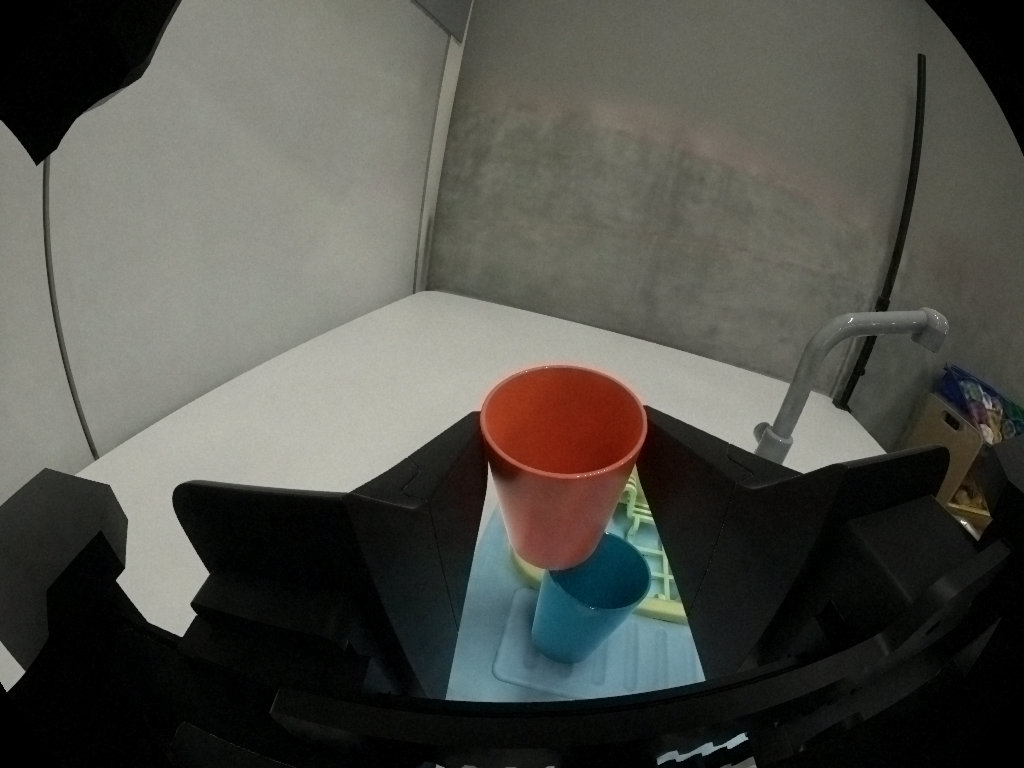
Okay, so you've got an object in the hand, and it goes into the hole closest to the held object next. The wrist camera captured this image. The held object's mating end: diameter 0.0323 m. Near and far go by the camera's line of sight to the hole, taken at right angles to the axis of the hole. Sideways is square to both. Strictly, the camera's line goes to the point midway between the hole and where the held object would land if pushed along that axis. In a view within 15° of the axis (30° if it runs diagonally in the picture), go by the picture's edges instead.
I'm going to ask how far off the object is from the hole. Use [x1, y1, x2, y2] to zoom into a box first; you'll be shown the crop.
[400, 320, 810, 730]
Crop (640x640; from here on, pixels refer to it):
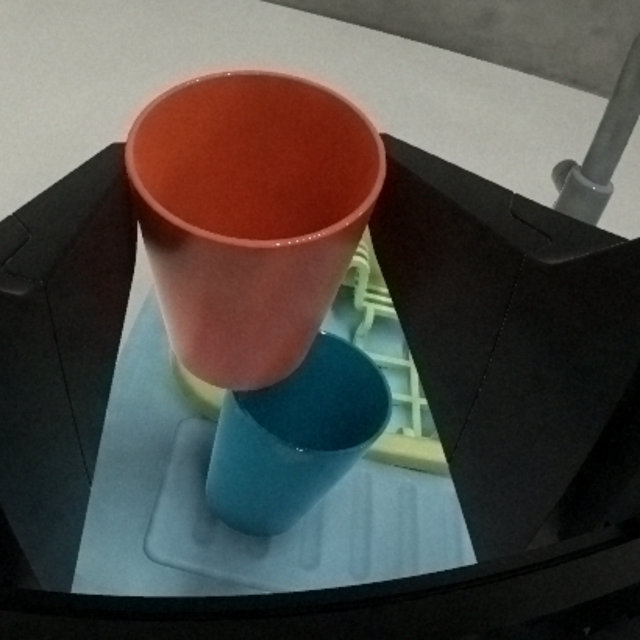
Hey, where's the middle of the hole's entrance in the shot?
[313, 385]
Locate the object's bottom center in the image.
[240, 329]
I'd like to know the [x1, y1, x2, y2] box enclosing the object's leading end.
[168, 273, 311, 392]
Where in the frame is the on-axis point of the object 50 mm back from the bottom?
[255, 158]
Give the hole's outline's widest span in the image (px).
158 px
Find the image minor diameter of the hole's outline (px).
114 px
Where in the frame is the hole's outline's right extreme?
[387, 411]
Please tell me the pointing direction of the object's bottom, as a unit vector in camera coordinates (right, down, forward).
[0.03, 0.80, 0.60]
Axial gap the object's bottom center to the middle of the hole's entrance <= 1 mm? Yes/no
No
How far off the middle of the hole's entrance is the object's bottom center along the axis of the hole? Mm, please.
16.7 mm
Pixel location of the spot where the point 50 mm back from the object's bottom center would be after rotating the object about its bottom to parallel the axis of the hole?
[303, 126]
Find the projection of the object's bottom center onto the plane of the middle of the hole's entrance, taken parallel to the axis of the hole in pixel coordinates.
[223, 377]
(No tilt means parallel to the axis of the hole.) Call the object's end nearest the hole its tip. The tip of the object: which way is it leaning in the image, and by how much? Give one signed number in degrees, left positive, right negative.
-5°
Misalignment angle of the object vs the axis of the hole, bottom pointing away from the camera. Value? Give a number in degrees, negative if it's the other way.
+15
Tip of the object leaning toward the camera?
No
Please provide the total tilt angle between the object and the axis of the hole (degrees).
16 degrees
